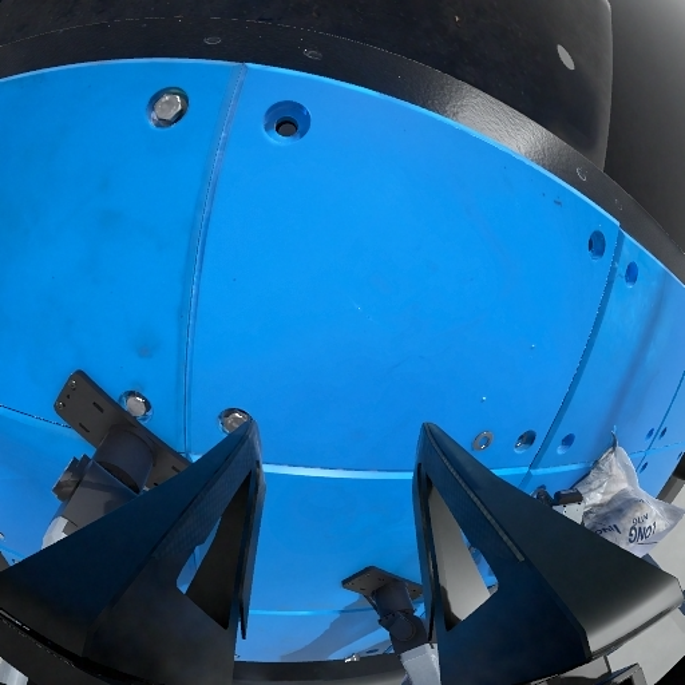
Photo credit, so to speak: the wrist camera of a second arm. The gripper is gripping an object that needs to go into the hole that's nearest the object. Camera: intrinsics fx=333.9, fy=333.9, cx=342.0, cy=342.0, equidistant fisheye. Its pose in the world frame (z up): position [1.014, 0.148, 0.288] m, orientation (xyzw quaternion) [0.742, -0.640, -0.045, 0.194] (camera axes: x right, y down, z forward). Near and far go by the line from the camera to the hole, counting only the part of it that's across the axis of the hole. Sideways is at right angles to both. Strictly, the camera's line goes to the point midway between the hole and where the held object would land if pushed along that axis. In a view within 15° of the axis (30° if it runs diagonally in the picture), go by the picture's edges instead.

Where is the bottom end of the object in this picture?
(537, 494)
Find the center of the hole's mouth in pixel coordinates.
(537, 493)
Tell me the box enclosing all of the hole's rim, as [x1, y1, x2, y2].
[528, 484, 546, 501]
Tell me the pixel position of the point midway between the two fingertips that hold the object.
(541, 494)
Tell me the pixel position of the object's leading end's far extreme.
(540, 498)
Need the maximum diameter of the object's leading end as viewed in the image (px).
17 px
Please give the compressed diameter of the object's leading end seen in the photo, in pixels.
9 px
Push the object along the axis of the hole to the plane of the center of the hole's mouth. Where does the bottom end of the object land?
(536, 492)
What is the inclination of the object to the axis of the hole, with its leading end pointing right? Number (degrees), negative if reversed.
11
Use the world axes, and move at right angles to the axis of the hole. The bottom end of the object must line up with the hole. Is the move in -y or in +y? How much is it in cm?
Hard to tell from this view: somewhere between 1.80 cm -y and 0.20 cm -y. I'd look again from closer, or from another side.
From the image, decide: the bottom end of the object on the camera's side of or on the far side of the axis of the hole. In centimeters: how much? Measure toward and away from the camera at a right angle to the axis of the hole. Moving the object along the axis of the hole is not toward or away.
Can't tell exactly from this view: somewhere between 2.60 cm to the camera's side and 0.10 cm to the camera's side. I'd look again from closer, or from another side.
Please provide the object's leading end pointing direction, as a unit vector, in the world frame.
[0.06, -0.24, -0.97]
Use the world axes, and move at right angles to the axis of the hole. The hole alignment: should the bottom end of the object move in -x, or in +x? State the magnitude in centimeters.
Unclear from this view: somewhere between 0.60 cm -x and 0.70 cm +x. I'd look again from closer, or from another side.
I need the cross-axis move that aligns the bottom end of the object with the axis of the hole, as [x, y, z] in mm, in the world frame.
[-2.1, -5.0, 0.0]
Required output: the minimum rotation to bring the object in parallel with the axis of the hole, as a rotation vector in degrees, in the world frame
[14, 4, 0]
